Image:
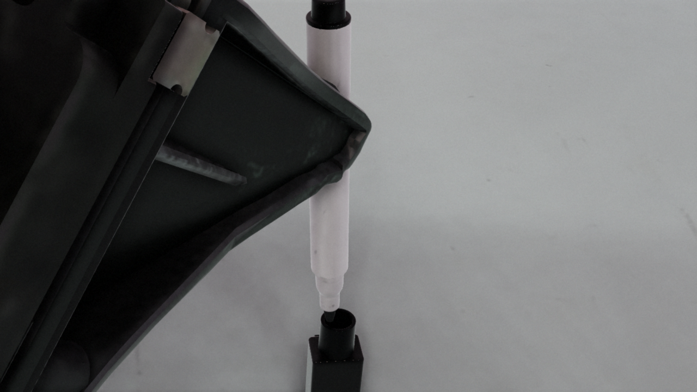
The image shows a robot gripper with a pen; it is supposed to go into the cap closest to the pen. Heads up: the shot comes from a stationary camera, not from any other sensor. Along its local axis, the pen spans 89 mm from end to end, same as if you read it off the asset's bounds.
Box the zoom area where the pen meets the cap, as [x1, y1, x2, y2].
[240, 220, 390, 370]
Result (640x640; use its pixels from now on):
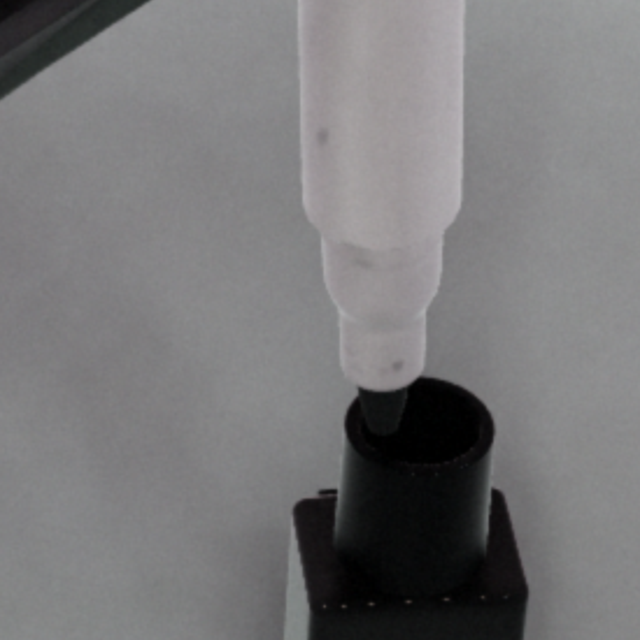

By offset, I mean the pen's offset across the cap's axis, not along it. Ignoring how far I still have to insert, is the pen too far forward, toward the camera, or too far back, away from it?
It's too far forward.

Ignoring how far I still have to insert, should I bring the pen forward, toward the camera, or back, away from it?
I should bring it back.

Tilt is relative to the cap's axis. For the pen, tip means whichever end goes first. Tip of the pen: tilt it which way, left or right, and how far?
3° to the left

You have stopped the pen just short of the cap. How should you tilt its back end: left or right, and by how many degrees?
Right, 3°

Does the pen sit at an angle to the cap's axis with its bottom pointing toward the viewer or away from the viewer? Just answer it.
away

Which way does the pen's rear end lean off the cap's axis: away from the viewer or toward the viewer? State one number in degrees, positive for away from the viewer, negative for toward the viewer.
-4
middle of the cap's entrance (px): (419, 423)
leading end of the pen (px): (382, 427)
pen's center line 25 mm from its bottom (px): (381, 107)
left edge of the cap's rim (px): (358, 419)
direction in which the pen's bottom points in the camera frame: [-0.01, 0.81, 0.59]
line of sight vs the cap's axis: 49 deg
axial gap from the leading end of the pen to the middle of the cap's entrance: 1 mm
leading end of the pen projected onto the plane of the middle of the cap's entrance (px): (381, 442)
